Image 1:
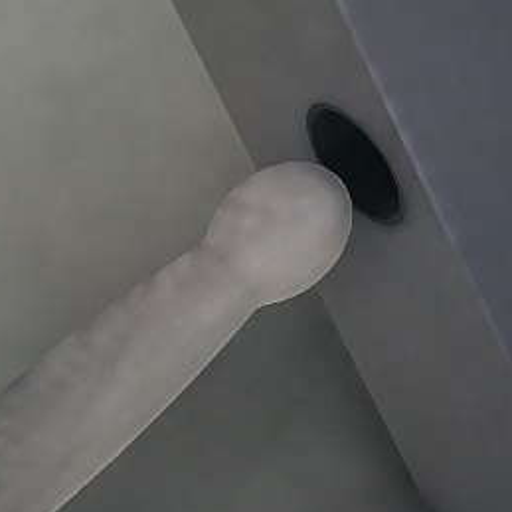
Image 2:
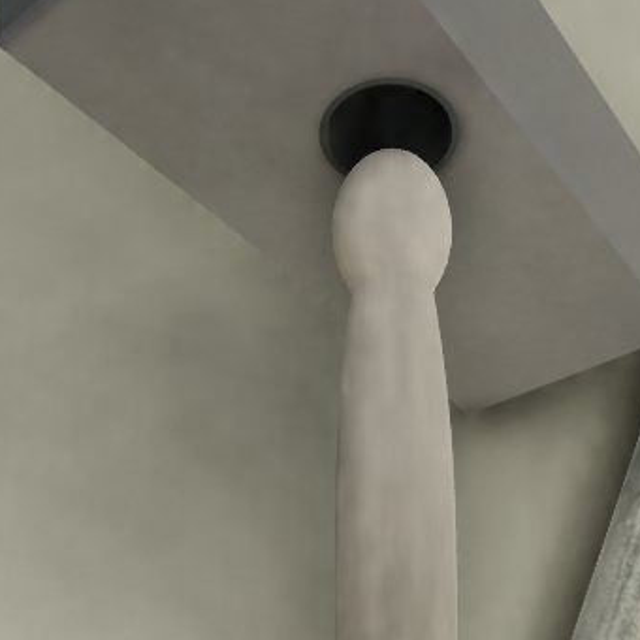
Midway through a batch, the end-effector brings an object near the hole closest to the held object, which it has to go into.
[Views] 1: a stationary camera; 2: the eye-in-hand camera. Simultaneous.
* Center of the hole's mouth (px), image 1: [354, 164]
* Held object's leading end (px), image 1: [339, 179]
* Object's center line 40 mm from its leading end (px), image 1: [84, 402]
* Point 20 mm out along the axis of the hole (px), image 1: [226, 257]
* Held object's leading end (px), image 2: [390, 156]
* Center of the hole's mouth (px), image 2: [389, 136]
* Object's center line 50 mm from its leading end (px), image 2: [395, 554]
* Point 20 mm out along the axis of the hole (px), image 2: [392, 273]
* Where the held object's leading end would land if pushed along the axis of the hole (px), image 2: [390, 138]
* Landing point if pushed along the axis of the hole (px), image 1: [355, 167]
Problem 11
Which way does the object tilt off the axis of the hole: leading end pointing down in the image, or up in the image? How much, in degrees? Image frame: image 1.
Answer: Up, 5°
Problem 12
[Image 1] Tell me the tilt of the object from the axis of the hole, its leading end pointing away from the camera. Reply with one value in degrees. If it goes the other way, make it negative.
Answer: -9
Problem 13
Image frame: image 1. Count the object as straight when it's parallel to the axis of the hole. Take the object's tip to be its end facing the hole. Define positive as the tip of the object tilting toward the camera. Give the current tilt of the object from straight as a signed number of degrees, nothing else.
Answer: 9
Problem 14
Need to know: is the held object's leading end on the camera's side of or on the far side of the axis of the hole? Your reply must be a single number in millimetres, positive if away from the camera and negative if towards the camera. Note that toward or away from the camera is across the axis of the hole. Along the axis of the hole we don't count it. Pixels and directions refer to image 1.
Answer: 0.3
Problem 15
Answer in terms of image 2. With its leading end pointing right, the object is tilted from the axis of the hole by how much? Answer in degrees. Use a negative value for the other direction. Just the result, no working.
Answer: 1
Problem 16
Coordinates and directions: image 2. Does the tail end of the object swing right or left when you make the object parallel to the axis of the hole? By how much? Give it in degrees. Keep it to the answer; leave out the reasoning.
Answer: Right, 1°
